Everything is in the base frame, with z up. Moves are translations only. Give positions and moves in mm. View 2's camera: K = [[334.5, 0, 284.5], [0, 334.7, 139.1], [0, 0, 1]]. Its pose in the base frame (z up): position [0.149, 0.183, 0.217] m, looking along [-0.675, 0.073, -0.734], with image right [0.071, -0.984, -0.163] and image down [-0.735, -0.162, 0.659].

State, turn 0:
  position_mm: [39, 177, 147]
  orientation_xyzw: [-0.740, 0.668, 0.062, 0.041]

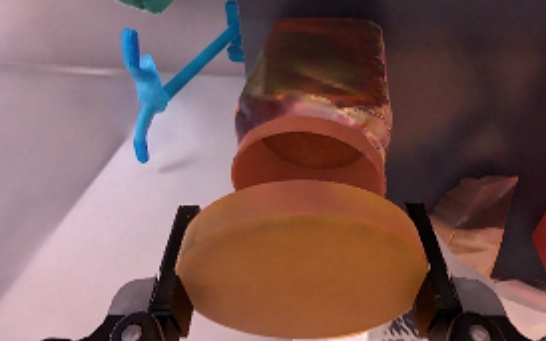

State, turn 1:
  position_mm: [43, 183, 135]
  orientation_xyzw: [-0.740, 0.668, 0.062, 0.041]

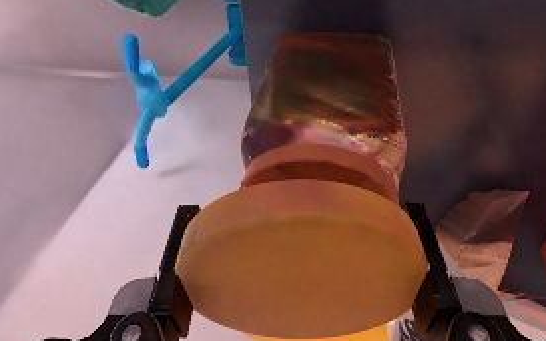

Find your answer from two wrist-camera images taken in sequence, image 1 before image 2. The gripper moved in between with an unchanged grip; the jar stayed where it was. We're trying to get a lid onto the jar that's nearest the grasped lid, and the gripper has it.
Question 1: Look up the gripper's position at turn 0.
[39, 177, 147]
